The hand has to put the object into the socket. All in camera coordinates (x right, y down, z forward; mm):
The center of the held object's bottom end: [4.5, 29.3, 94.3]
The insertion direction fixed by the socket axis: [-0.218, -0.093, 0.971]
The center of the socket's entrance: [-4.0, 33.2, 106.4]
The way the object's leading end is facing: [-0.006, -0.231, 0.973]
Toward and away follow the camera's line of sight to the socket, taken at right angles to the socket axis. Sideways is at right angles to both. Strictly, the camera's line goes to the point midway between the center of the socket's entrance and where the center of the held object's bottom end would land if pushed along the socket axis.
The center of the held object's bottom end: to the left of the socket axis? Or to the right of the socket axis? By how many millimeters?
Right, 7.5 mm

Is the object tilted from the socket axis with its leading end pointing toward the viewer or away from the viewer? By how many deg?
Toward, 1°

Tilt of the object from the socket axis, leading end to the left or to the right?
Right
